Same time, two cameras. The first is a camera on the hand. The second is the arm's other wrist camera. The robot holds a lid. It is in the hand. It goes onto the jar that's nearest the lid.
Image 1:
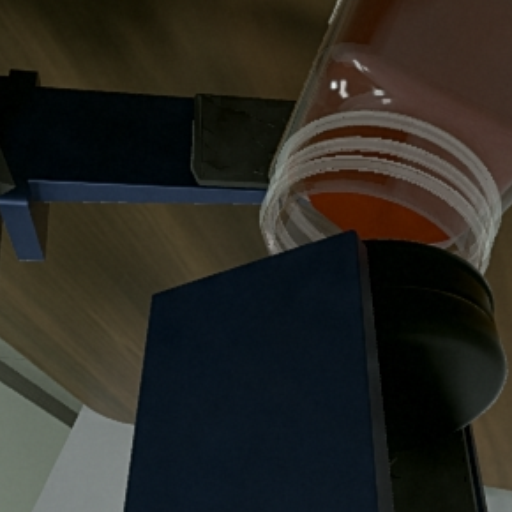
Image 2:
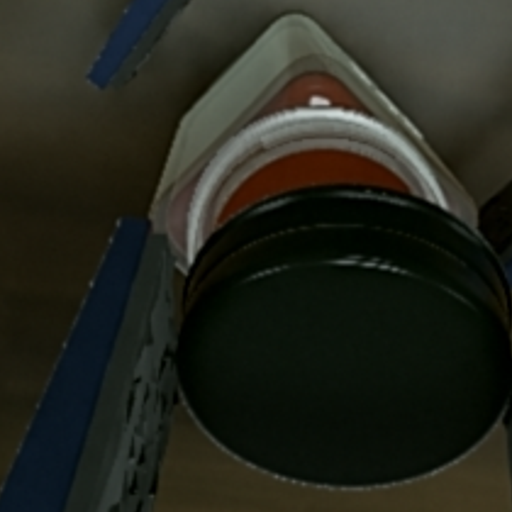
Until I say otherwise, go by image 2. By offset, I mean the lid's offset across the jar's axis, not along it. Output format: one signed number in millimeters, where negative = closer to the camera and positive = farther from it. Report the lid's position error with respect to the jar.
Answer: 2.9
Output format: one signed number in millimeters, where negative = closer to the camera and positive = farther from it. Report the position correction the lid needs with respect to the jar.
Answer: -2.9
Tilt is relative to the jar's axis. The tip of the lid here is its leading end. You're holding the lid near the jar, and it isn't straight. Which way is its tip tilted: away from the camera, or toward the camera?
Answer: toward
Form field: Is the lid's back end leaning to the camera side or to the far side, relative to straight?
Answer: The back end leans 20.7° to the far side.
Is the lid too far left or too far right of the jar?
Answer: right
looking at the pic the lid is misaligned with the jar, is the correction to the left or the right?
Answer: to the left
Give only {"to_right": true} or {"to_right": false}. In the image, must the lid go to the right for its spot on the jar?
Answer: {"to_right": false}
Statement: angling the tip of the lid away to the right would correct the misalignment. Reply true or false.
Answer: false
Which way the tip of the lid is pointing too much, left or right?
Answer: It points too much to the right.
